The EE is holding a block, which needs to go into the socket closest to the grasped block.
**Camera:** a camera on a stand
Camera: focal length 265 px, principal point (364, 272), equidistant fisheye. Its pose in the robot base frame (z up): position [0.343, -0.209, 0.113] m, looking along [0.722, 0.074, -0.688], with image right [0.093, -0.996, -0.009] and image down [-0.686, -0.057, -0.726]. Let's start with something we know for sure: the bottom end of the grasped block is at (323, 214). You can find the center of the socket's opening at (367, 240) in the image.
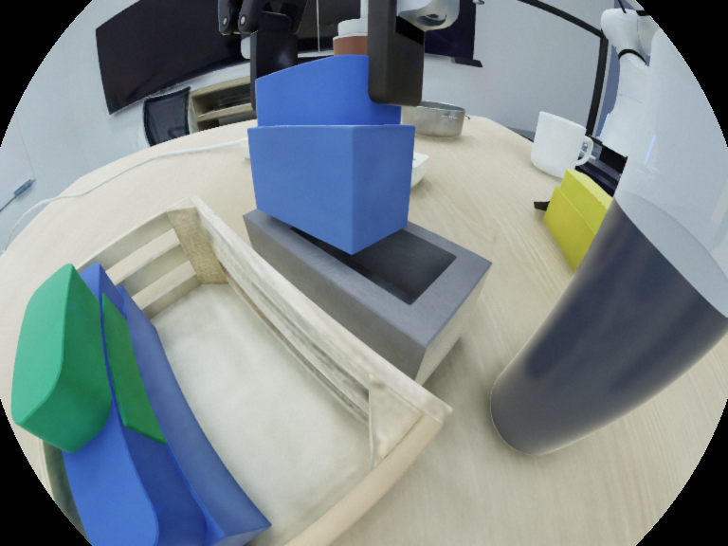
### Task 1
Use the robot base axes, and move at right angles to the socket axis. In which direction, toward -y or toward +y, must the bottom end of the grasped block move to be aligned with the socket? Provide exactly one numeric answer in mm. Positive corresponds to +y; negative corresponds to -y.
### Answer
-19.1
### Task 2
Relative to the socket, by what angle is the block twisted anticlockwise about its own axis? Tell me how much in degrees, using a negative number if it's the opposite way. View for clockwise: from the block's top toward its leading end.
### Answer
1
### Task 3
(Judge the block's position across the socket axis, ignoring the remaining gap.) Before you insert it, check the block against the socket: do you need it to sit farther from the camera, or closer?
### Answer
Closer
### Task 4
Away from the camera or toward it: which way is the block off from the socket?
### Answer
away
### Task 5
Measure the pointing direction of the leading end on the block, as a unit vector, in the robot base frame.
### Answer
[-0.15, 0.01, -0.99]
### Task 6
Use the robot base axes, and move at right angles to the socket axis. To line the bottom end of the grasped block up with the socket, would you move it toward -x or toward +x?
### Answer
-x
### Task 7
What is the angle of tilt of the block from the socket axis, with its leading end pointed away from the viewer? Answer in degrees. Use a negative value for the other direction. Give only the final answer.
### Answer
-8
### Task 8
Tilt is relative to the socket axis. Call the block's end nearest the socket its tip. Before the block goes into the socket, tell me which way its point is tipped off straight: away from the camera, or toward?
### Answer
Toward
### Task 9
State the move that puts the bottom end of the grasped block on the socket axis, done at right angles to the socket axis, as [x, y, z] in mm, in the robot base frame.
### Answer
[-8.6, -19.1, 0.0]
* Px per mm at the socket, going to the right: 2.5
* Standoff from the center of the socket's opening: 6.1 mm
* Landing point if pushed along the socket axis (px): (325, 226)
